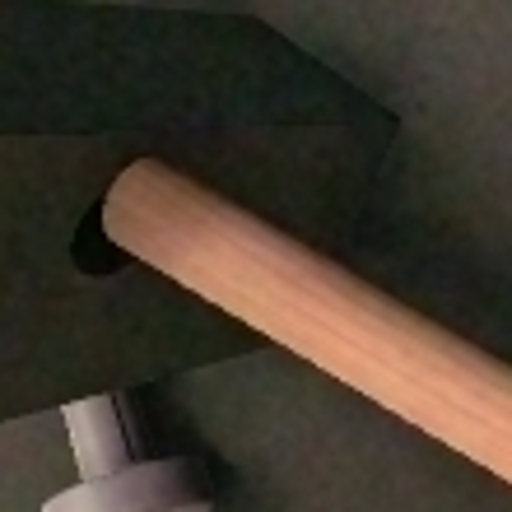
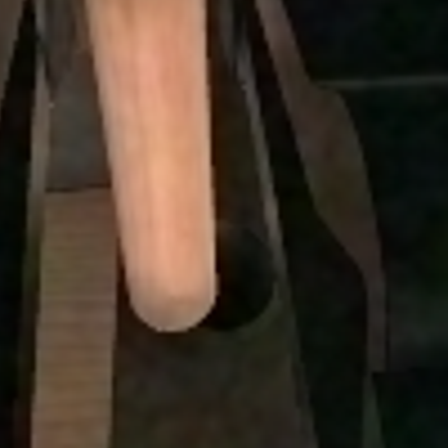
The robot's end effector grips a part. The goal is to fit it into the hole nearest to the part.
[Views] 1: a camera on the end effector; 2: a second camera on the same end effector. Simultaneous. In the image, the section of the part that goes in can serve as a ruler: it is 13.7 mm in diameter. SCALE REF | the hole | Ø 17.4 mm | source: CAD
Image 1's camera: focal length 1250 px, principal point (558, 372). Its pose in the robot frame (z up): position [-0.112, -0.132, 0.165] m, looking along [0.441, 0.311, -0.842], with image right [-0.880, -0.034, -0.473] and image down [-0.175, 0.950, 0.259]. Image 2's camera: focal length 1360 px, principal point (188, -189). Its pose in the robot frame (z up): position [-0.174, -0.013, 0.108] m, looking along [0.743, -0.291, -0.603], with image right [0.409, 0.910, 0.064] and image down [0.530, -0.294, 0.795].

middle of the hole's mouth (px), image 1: (120, 227)
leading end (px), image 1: (131, 195)
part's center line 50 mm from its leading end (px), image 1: (427, 370)
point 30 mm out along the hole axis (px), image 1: (267, 344)
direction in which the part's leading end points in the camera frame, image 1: [-0.85, -0.49, 0.18]
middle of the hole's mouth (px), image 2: (221, 274)
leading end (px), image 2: (172, 292)
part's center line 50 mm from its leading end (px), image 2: (156, 123)
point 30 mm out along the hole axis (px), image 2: (232, 204)
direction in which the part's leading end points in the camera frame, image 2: [0.03, 0.69, 0.72]
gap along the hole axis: 3 mm
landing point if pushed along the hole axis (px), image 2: (172, 298)
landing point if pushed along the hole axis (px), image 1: (116, 184)
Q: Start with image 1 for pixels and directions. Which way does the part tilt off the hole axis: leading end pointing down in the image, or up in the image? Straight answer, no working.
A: down
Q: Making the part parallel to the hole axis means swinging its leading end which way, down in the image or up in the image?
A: up
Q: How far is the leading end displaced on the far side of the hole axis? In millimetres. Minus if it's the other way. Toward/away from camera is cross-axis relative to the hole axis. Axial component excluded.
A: -7
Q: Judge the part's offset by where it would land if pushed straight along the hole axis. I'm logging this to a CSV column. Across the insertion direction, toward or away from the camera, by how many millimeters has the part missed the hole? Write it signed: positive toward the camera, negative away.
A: 7
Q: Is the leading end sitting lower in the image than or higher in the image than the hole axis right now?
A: higher
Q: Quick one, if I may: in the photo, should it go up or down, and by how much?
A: Down, 5 mm
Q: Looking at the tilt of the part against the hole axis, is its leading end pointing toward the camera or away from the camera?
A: toward
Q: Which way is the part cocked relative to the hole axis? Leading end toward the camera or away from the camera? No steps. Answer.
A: toward
